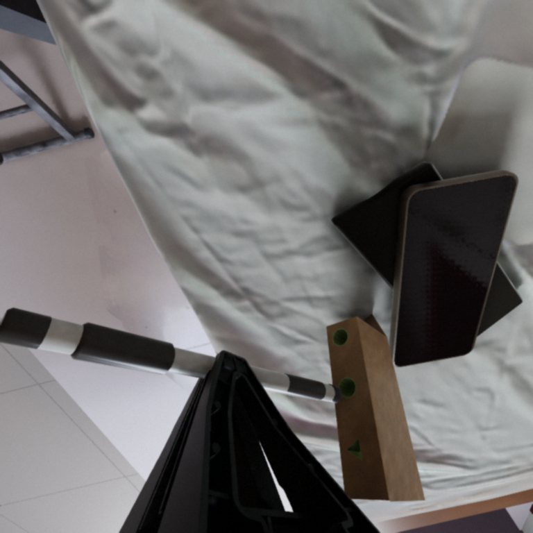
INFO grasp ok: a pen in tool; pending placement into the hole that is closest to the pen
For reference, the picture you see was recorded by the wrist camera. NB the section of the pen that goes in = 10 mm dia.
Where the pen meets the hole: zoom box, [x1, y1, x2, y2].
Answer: [290, 360, 390, 460]
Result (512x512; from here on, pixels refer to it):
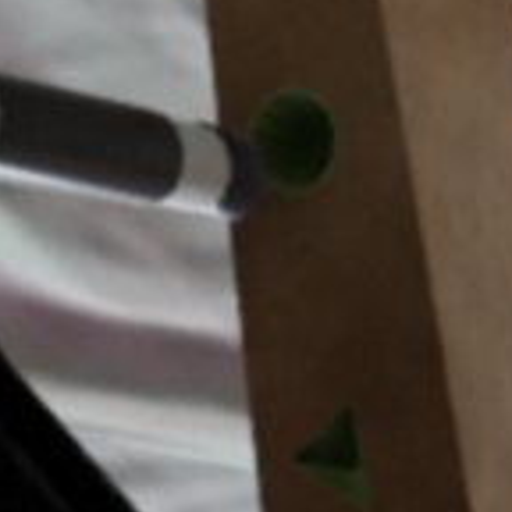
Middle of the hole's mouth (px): x=292, y=139
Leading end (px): x=232, y=175
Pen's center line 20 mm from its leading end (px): x=128, y=153
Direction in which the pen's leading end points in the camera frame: [0.70, 0.38, 0.61]
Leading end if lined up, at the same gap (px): x=241, y=119
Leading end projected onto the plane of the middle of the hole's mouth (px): x=283, y=193
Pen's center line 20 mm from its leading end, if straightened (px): x=132, y=139
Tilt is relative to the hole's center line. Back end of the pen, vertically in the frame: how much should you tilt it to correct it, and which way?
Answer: 4°, up
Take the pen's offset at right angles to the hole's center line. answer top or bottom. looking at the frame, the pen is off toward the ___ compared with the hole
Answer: bottom
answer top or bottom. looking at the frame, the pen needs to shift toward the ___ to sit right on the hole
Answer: top
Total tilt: 4°
